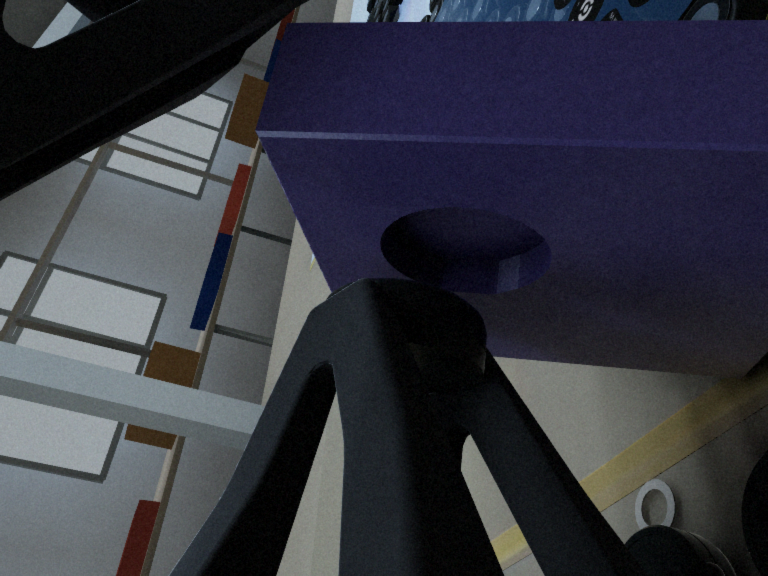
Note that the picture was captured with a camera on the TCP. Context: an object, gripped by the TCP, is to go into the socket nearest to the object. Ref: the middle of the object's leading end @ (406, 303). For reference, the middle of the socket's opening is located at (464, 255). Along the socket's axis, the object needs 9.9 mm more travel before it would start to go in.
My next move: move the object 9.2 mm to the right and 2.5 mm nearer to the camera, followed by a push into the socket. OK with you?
Yes. It's already straight, so go ahead.
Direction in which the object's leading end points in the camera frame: [0.16, -0.89, 0.42]
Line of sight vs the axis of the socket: 61 degrees
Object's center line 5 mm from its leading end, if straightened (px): (402, 329)
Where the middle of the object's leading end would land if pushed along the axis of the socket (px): (413, 255)
